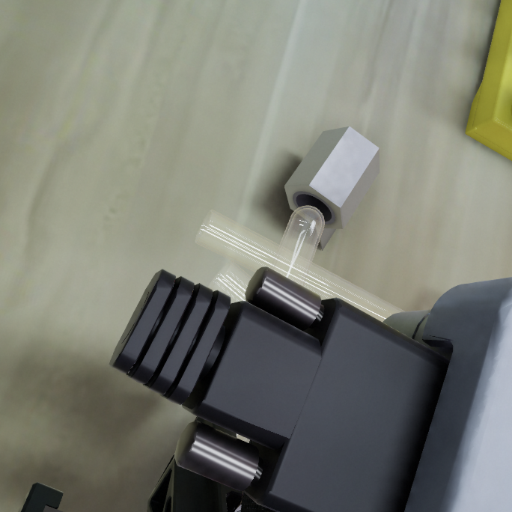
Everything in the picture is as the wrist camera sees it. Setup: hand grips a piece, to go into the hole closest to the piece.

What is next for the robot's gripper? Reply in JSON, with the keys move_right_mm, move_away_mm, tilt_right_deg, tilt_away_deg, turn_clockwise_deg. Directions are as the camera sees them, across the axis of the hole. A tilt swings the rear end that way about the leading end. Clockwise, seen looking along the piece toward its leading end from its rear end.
{"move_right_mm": 0.3, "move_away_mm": 1.0, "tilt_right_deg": -12, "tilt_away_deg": 4, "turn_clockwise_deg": 0}
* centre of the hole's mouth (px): (313, 208)
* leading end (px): (312, 208)
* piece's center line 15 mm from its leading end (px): (300, 240)
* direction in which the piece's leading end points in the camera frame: [0.35, -0.86, 0.38]
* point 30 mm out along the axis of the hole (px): (273, 267)
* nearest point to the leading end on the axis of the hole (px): (312, 210)
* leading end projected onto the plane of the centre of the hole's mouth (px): (313, 206)
